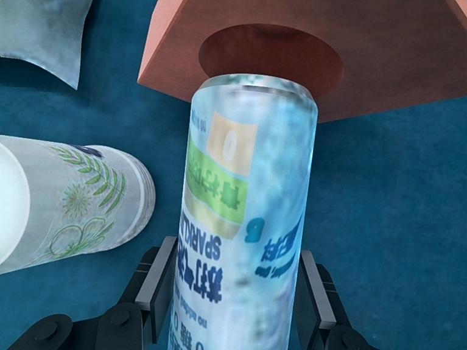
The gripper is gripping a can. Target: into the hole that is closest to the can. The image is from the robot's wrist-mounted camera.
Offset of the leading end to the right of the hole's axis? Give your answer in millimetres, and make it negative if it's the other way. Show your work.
Leading end at [255, 93], hole at [267, 73]
Gap along the axis ≈ 5.7 mm
Pushed straight in, it lands at [257, 81]
Its miss has a component of 8.6 px to the left
Scale that way ≈ 2.32 px/mm
Offset = 8.6 / 2.32 = 3.7 mm
Answer: -3.7
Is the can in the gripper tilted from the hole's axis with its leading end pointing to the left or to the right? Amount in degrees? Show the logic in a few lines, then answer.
Leading end at [255, 93]
50 mm back along its center line: [243, 203]
If it were straight, that would be at [234, 204]
The difference has a component of 7.9 px to the right
At about 2.25 px/mm, that's 7.9 / 2.25 = 3.5 mm
Its back end leans asin(3.5 / 50) = 4° that way, so its leading end points to the left
Answer: Left, 4 degrees
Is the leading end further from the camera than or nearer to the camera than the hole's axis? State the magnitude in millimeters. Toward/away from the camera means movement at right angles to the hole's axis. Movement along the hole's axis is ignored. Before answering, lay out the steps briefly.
Leading end at [255, 93], hole at [267, 73]
Gap along the axis ≈ 5.7 mm
Pushed straight in, it lands at [257, 81]
Its miss has a component of 8.9 px further from the camera
Scale that way ≈ 1.13 px/mm
Offset = 8.9 / 1.13 = 7.9 mm
Answer: Further, 7.9 mm
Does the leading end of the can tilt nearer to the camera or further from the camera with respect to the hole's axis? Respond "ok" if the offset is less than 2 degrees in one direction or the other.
Nearer
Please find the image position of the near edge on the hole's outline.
[278, 24]
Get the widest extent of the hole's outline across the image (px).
146 px
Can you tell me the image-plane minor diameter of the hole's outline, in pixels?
77 px
